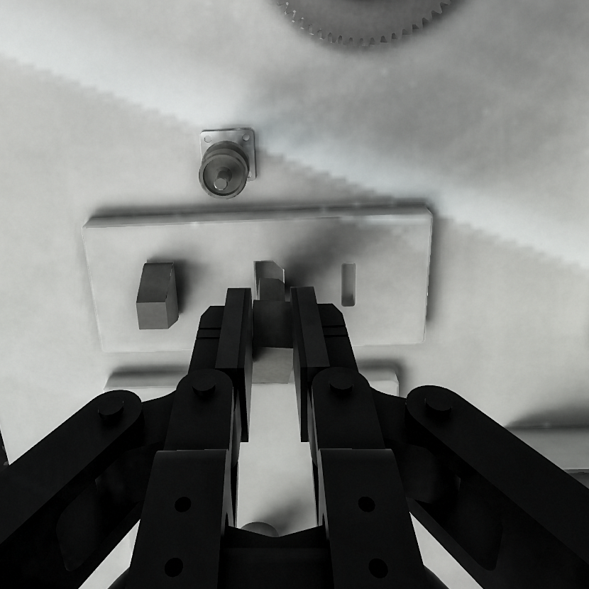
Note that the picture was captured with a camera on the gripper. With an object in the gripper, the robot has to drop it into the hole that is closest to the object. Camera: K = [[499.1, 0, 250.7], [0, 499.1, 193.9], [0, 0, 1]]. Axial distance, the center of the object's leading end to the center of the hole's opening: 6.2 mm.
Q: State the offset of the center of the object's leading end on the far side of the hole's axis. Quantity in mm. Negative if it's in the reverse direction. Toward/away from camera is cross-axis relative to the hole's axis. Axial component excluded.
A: -0.3
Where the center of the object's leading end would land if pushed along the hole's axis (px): (269, 284)
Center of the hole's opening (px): (269, 285)

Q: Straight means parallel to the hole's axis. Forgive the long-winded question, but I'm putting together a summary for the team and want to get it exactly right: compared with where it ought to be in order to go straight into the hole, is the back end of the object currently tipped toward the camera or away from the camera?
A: Away

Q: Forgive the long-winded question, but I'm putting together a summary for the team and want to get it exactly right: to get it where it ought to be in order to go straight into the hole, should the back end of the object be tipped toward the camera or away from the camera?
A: Toward
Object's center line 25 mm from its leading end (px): (271, 363)
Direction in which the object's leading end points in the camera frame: [0.01, -0.68, 0.73]
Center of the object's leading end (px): (269, 293)
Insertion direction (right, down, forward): [0.02, -0.31, 0.95]
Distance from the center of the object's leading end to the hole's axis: 0.3 mm
